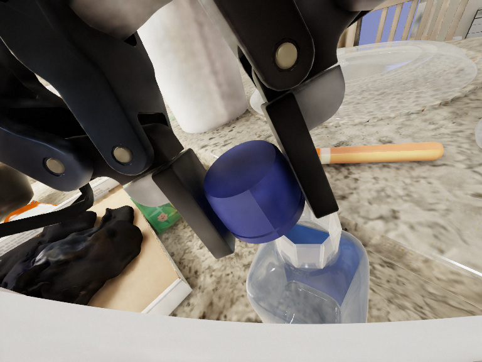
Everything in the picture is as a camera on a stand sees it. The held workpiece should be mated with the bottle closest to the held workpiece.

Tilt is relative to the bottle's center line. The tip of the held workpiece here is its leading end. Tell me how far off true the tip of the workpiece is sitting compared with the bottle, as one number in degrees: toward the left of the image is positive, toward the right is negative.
-12°

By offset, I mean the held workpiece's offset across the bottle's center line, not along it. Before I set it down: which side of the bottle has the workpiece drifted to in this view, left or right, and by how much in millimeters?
Left, 14.7 millimeters

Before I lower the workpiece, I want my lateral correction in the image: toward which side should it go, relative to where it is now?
The right.

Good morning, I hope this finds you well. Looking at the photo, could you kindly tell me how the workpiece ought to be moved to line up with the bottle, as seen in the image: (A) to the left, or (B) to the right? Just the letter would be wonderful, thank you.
B

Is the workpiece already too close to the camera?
No
